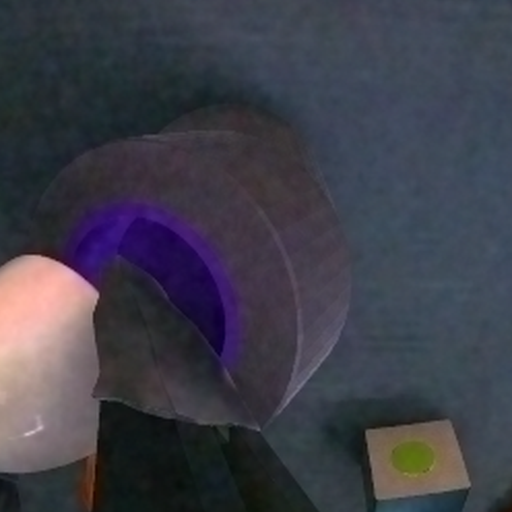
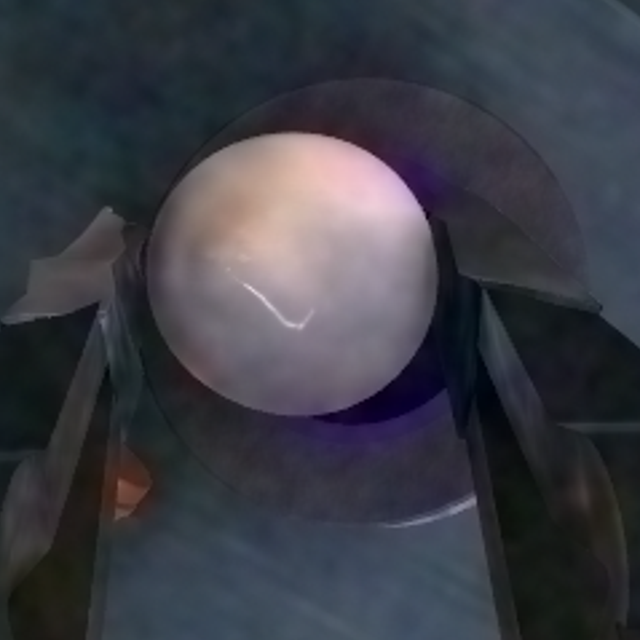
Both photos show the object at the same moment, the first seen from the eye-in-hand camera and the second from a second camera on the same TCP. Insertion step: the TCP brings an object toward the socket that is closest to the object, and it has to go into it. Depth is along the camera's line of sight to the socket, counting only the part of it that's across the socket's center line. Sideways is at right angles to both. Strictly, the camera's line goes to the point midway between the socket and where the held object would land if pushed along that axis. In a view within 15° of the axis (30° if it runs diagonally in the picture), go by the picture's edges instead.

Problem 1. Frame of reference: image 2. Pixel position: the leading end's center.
(303, 275)
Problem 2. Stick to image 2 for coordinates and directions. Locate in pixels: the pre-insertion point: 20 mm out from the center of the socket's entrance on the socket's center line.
(333, 268)
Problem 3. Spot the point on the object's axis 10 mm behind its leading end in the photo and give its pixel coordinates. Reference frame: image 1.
(27, 372)
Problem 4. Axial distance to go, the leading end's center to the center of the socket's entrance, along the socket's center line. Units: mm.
18.3 mm
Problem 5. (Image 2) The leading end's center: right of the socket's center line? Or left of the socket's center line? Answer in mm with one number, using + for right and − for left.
-4.6
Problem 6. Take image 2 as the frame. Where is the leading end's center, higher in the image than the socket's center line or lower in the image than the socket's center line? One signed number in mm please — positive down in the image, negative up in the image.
0.5
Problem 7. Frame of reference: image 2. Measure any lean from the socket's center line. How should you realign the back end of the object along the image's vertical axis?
Tilt it up
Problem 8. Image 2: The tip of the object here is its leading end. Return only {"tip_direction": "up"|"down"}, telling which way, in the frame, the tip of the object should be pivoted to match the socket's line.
{"tip_direction": "down"}
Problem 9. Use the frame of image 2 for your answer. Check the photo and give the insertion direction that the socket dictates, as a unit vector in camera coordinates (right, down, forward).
[0.19, 0.18, 0.97]
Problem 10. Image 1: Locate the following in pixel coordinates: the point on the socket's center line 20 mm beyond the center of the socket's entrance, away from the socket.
(74, 343)
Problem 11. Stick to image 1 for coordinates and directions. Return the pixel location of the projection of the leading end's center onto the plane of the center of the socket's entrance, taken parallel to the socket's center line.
(125, 318)
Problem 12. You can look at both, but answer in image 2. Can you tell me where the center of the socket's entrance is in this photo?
(353, 293)
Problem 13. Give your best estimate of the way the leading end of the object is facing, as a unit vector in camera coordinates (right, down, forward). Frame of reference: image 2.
[0.31, 0.06, 0.95]
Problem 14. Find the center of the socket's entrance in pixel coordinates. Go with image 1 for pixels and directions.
(139, 310)
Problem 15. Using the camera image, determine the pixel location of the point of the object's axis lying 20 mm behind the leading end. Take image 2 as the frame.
(254, 263)
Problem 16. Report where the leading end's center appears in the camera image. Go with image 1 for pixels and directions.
(66, 347)
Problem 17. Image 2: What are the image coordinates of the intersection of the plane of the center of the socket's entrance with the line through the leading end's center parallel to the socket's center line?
(324, 297)
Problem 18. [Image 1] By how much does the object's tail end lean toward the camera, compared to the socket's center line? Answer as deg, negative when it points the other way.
-8
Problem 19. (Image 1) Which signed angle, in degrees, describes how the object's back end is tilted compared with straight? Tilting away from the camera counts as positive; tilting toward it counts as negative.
+8°
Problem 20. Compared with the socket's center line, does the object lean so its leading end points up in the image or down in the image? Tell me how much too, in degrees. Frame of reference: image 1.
up, 6°
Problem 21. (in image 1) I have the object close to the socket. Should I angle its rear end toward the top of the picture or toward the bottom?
Top
